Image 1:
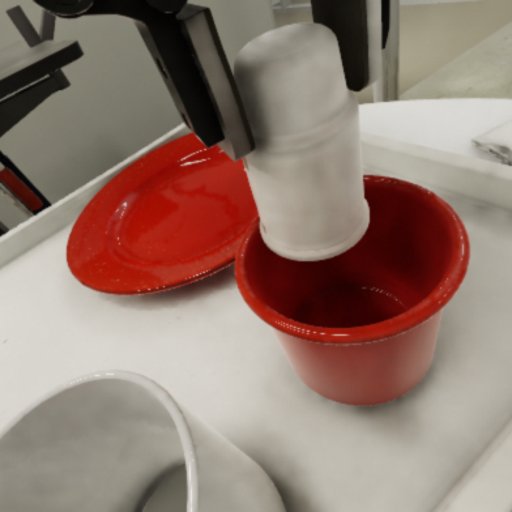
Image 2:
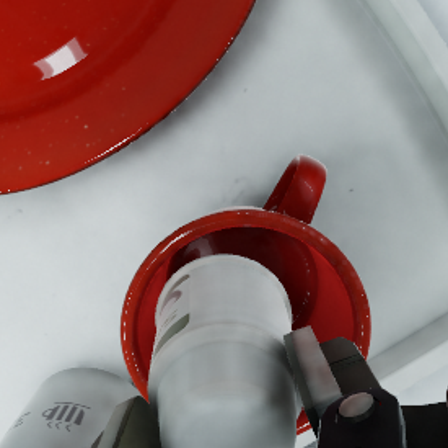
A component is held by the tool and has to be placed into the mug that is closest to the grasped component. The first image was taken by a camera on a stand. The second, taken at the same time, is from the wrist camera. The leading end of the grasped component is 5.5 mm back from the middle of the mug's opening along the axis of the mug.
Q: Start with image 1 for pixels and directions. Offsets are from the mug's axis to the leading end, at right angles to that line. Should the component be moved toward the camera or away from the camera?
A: toward the camera
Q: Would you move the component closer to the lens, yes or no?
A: Yes
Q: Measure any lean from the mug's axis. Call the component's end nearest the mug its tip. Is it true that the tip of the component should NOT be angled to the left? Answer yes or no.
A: yes
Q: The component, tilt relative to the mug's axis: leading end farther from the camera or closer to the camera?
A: Farther
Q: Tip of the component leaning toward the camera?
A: No
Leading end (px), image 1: (312, 220)
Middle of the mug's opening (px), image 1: (338, 240)
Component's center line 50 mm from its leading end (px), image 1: (292, 109)
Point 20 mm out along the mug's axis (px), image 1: (332, 202)
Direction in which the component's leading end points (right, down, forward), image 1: [0.27, 0.61, 0.74]
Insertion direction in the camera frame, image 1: [0.31, 0.66, 0.68]
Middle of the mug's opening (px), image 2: (246, 341)
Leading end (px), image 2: (223, 318)
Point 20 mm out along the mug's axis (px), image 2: (248, 364)
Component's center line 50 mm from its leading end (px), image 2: (226, 399)
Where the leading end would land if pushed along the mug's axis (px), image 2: (224, 313)
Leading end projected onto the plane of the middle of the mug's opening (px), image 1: (314, 229)
